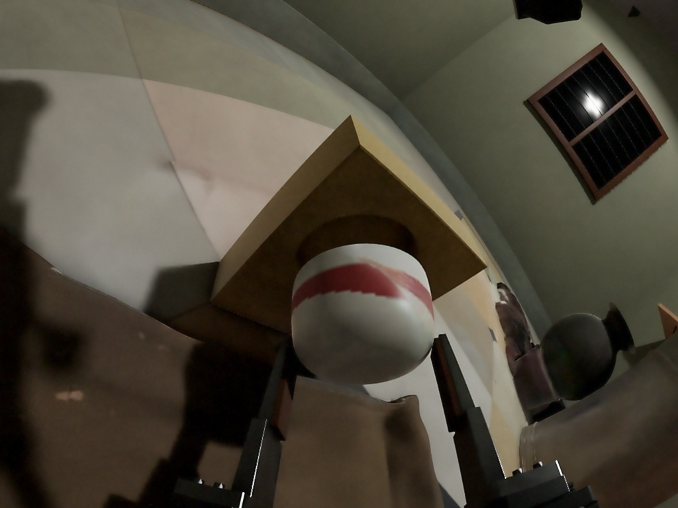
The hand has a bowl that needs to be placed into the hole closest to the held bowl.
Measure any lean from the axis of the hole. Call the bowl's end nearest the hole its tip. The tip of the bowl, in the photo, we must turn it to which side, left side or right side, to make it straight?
left
